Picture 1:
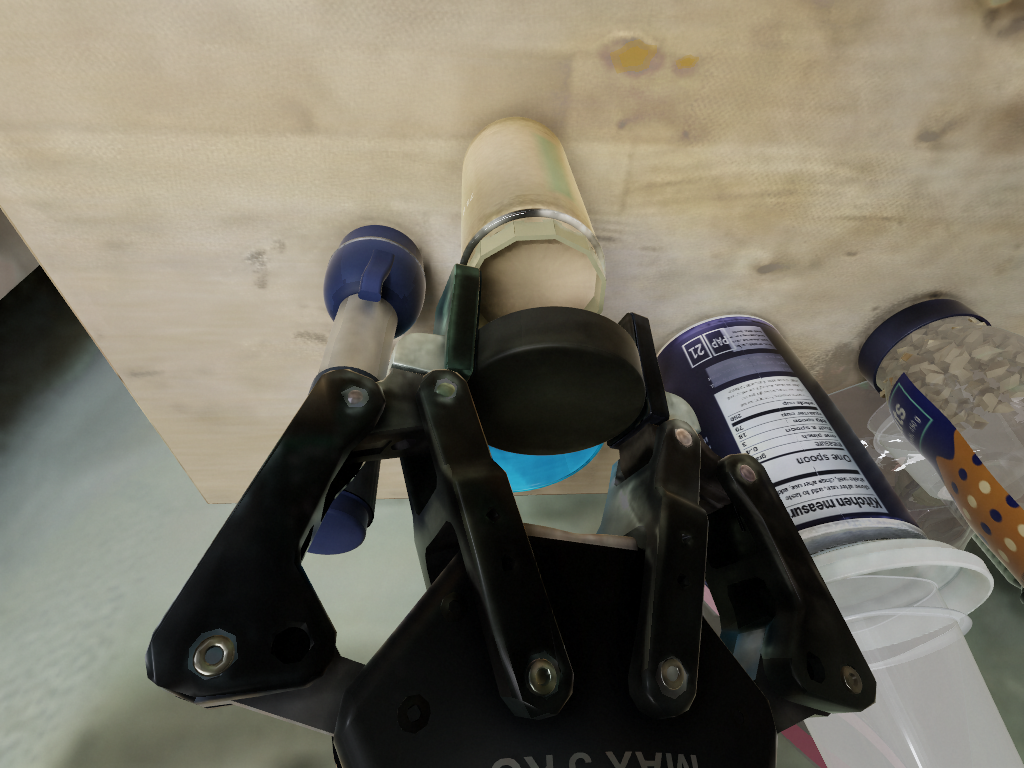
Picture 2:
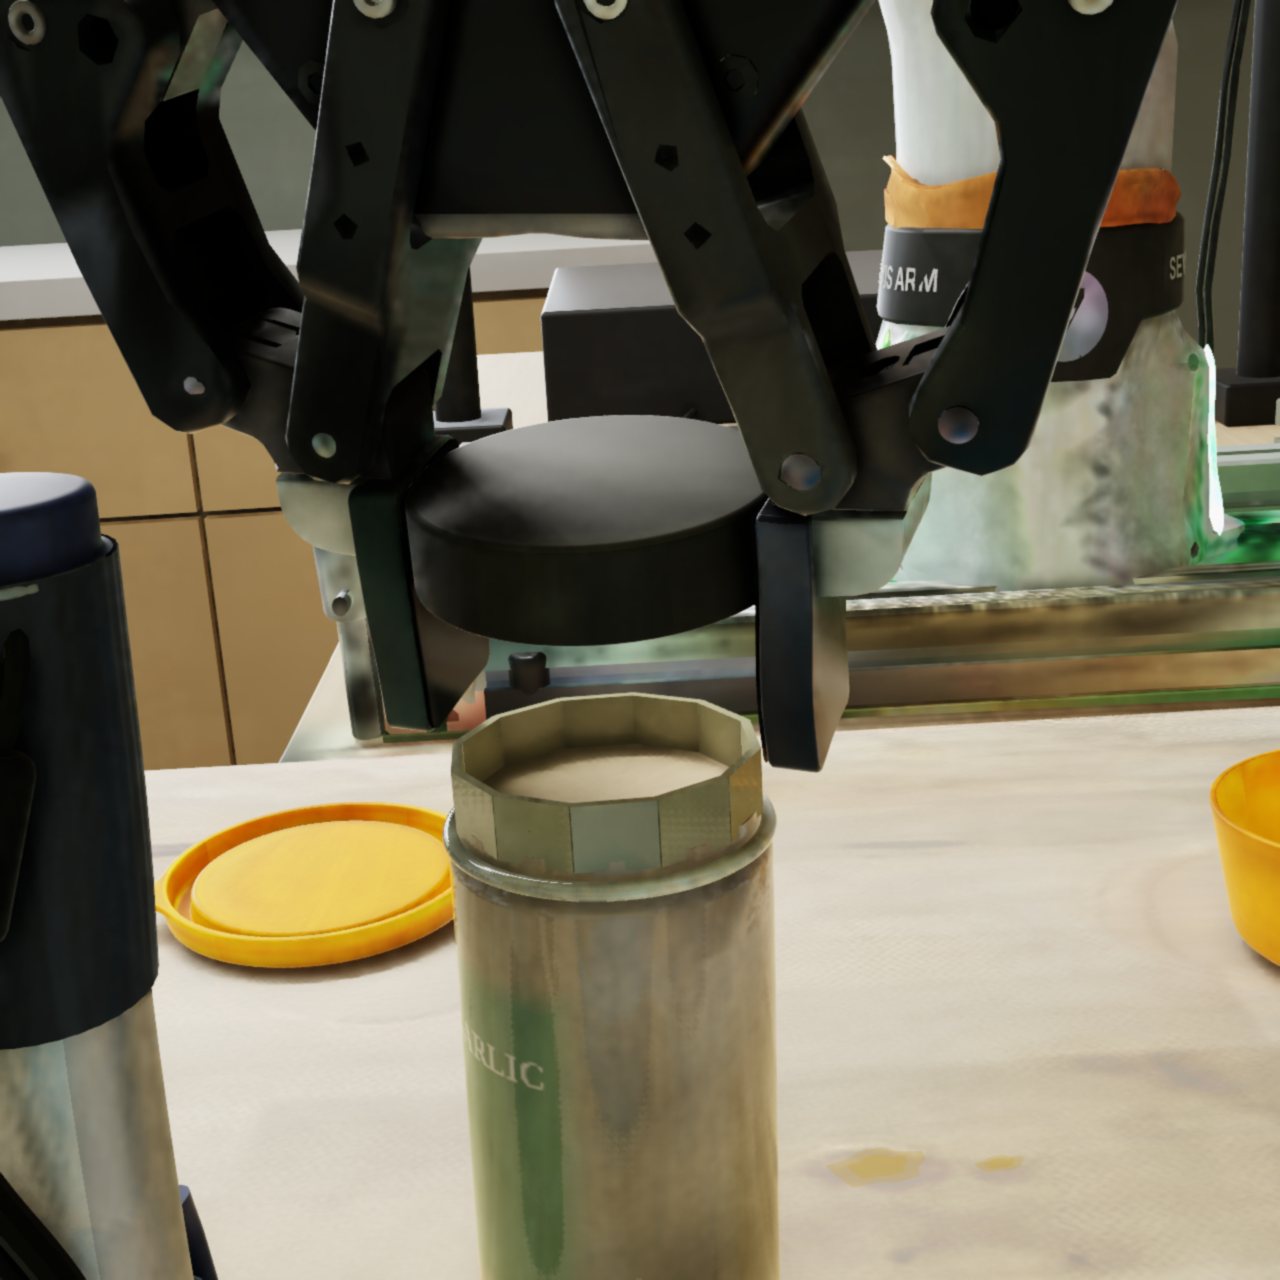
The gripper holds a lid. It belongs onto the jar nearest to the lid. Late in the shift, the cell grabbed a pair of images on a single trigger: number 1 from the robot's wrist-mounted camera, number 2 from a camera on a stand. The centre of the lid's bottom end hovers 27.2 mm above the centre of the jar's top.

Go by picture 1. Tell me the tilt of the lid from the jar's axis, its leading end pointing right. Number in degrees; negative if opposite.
+3

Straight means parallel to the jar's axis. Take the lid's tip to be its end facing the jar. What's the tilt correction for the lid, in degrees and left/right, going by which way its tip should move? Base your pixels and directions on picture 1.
3° left

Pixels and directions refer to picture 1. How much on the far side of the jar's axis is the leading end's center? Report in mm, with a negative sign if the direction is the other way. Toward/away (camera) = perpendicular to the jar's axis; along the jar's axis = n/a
+5.1

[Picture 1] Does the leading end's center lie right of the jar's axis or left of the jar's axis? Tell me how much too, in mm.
right, 0.6 mm

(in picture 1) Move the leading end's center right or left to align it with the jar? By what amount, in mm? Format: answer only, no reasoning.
left, 0.6 mm

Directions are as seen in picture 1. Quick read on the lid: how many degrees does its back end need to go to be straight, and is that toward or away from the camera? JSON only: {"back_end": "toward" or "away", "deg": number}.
{"back_end": "toward", "deg": 8}

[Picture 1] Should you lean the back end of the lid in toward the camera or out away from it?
toward
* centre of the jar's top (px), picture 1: [535, 299]
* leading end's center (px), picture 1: [546, 370]
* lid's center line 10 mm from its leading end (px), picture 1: [548, 399]
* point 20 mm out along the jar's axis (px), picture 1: [540, 340]
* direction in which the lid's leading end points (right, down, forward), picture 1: [-0.01, -0.79, 0.62]
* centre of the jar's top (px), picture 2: [604, 744]
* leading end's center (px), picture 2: [603, 567]
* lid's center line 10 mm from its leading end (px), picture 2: [596, 497]
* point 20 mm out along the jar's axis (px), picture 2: [595, 609]
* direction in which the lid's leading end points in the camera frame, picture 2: [0.08, 0.90, 0.43]
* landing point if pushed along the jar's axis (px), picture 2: [614, 756]
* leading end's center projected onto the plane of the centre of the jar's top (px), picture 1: [538, 312]

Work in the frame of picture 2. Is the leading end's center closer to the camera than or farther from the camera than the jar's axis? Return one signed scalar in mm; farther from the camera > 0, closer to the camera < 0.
-4.9

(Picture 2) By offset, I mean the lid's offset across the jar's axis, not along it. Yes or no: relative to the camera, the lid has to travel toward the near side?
No
